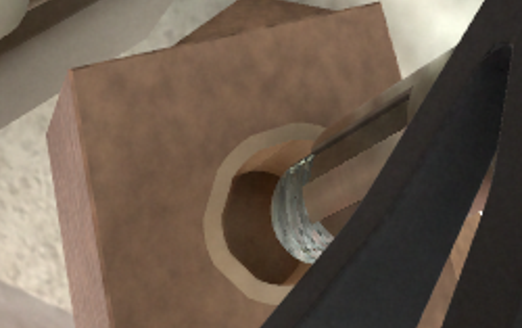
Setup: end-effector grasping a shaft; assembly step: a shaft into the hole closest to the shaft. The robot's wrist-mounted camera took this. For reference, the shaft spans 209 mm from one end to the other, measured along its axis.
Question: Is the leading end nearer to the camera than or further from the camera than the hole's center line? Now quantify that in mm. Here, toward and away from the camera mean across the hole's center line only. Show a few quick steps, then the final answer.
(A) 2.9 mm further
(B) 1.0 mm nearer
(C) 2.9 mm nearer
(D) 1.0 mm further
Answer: Leading end at (317, 209), hole at (293, 209)
Gap along the axis ≈ 2.2 mm
Pushed straight in, it lands at (313, 211)
Its miss has a component of 18.5 px further from the camera
Scale that way ≈ 6.36 px/mm
Offset = 18.5 / 6.36 = 2.9 mm
So: A
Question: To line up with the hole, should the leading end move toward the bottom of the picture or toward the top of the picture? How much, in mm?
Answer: 1.8 mm up
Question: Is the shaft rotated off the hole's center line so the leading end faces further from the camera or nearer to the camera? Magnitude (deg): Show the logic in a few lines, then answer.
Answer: If it were straight, the shaft would be seen about 17° from end-on
It's seen about 28° from end-on
Its back end leans 28 - 17 = 11° further from the camera, so its leading end points nearer to the camera
So: 11° nearer
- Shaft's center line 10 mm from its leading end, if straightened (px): (336, 200)
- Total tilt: 11°
